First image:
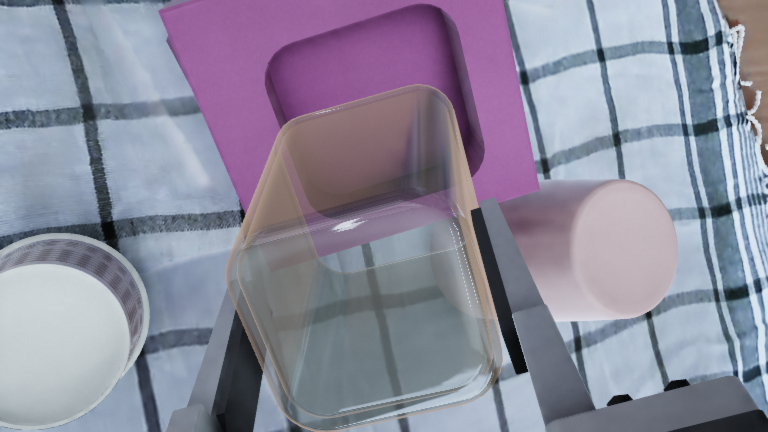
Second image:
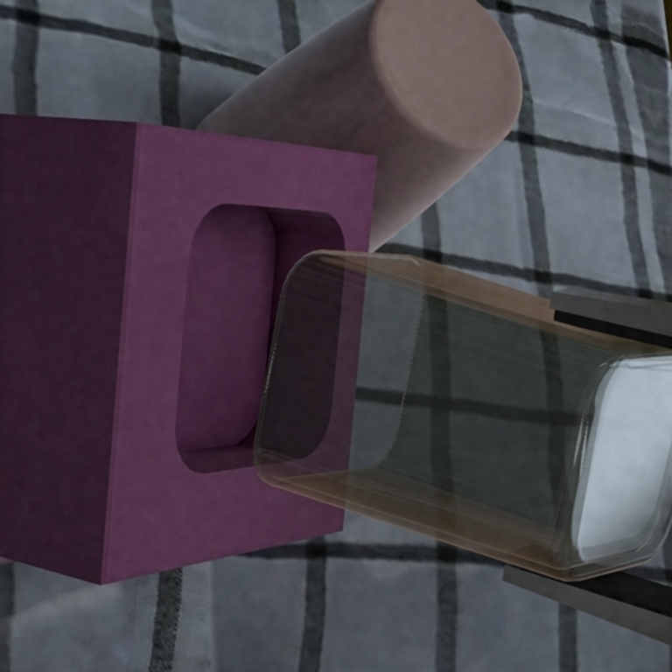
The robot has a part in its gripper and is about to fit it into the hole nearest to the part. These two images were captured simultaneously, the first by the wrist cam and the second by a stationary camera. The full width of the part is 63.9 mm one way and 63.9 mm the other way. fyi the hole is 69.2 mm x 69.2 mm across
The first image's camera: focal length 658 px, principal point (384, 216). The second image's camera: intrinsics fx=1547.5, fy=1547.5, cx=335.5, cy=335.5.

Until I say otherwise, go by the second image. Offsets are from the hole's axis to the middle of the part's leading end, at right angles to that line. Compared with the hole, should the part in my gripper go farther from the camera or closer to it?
It should go closer to the camera.
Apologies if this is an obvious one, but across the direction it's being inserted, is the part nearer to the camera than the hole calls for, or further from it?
further
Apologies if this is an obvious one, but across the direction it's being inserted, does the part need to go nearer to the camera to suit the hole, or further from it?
nearer
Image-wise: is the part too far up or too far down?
Too far down
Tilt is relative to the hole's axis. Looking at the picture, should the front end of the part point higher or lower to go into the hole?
lower
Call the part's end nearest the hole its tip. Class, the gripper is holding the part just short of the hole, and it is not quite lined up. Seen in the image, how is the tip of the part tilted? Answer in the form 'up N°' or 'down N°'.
up 7°
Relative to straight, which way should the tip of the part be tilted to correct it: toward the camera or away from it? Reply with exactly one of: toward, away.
toward
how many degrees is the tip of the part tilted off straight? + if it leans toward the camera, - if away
-4°
